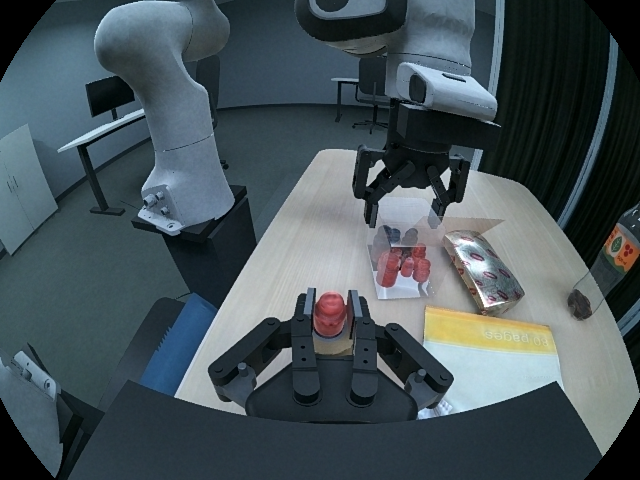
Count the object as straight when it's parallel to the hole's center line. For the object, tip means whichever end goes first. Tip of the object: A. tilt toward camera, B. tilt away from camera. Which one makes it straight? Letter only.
A
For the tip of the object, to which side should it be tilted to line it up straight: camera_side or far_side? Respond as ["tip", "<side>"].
["tip", "camera_side"]
